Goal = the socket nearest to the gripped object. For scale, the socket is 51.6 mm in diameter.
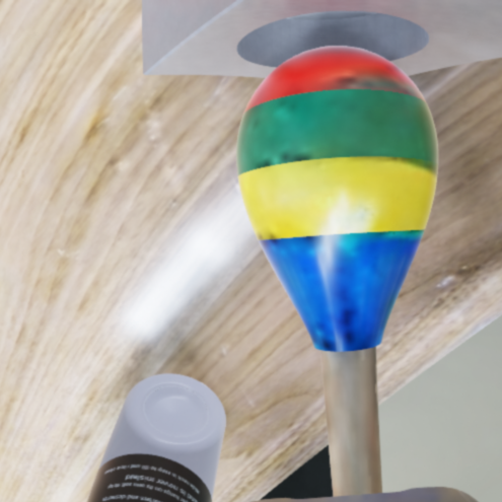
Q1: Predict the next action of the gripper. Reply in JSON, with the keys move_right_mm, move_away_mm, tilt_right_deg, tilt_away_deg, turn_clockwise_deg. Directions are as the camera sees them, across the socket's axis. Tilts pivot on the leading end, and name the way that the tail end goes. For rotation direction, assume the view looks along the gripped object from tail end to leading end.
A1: {"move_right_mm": 0.2, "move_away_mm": 0.0, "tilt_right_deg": 0, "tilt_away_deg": 0, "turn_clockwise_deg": 0}
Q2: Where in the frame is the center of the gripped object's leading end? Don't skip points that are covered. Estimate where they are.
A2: (332, 49)
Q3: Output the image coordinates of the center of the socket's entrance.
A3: (333, 43)
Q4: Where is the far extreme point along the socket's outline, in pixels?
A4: (333, 68)
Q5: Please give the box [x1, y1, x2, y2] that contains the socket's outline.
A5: [236, 10, 429, 69]
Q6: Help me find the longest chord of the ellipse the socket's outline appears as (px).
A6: 193 px
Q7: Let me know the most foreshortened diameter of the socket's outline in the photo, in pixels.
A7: 57 px
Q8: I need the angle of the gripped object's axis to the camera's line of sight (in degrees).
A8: 71°
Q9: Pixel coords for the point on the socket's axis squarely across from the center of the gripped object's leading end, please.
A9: (333, 49)
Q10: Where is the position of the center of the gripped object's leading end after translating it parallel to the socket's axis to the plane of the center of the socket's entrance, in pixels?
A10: (332, 44)
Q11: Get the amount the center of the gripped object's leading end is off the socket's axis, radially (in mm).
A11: 0.2 mm
